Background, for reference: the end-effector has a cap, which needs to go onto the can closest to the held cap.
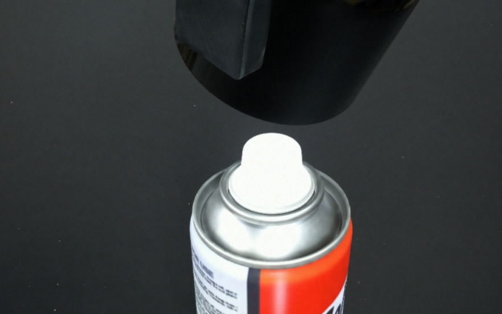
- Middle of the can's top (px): (272, 148)
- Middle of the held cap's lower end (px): (270, 45)
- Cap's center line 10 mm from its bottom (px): (284, 18)
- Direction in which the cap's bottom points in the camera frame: [-0.30, 0.53, 0.80]
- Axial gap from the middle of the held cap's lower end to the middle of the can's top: 34 mm
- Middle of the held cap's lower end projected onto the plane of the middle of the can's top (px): (269, 147)
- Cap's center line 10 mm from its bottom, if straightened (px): (271, 10)
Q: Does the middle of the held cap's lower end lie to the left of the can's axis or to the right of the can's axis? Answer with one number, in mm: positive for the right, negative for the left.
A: -1
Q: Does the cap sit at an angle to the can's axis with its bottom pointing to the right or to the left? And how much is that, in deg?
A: 19° left
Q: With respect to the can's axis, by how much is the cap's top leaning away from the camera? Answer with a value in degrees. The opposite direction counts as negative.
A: -16
